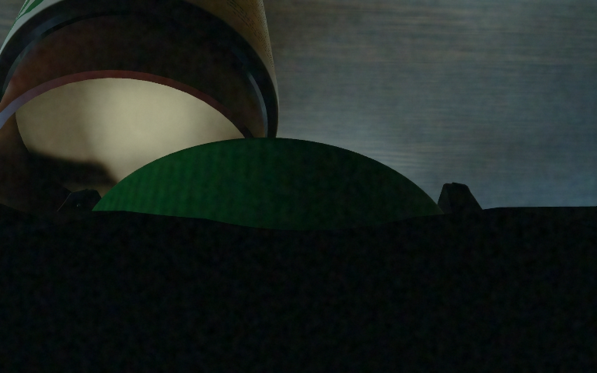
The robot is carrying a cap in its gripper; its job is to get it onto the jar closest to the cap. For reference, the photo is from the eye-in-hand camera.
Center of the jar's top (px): (130, 191)
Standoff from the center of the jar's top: 0.0309 m
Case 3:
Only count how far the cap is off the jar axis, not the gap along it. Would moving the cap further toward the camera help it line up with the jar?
No
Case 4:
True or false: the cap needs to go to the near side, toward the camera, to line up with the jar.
False
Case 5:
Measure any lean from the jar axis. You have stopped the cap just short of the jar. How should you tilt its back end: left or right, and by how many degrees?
Right, 5°
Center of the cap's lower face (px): (270, 291)
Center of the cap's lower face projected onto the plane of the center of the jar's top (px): (260, 178)
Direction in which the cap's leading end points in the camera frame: [-0.01, -0.65, 0.76]
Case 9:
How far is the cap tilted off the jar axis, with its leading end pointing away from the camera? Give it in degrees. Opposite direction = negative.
+1
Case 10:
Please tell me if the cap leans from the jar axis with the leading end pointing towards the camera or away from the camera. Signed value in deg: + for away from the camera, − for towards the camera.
+1
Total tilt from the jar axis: 5 deg
